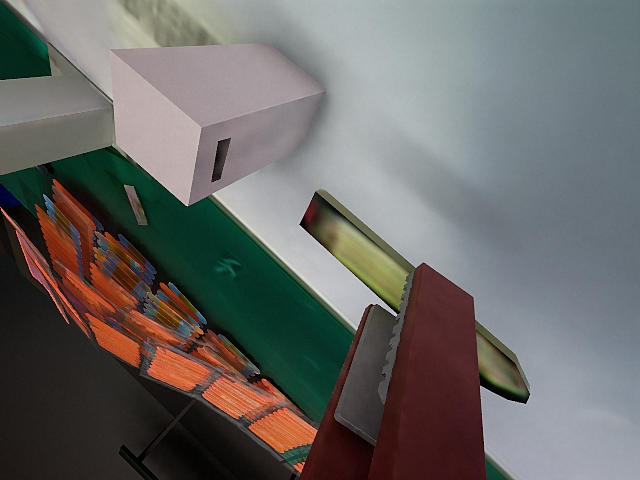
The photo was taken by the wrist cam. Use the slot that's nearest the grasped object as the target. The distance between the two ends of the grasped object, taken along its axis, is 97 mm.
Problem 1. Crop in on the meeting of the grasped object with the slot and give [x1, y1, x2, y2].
[170, 70, 470, 370]
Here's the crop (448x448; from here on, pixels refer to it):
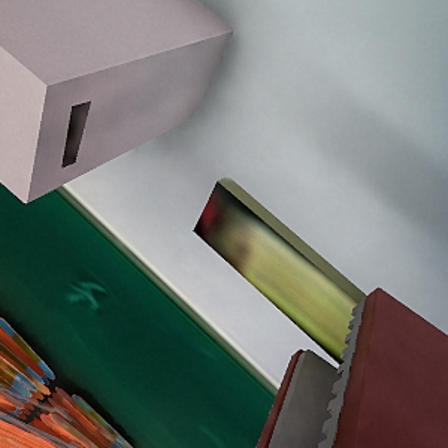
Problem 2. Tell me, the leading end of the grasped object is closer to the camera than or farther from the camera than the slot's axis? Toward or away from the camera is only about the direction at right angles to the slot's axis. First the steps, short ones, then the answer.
Leading end at (206, 203), slot at (73, 137)
Gap along the axis ≈ 34.6 mm
Pushed straight in, it lands at (99, 113)
Its miss has a component of 4.8 px farther from the camera
Scale that way ≈ 2.06 px/mm
Offset = 4.8 / 2.06 = 2.3 mm
Final answer: farther
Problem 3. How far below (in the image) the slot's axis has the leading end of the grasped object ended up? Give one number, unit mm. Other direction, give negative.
-8.4
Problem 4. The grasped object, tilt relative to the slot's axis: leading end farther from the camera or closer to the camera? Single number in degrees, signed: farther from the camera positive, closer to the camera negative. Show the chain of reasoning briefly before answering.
If it were straight, the grasped object would be seen about 80° from end-on
It's seen about 78° from end-on
Its back end leans 80 - 78 = 2° closer to the camera, so its leading end points farther from the camera
Final answer: +2
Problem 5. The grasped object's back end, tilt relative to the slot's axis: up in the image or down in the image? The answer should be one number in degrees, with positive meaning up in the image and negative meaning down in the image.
-1
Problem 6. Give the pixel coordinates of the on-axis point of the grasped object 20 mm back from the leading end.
(270, 259)
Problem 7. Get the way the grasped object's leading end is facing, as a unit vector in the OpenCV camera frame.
[-0.74, -0.66, 0.10]
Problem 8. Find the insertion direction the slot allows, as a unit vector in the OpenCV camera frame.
[-0.76, -0.65, 0.08]
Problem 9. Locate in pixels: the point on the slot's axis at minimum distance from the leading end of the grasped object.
(182, 229)
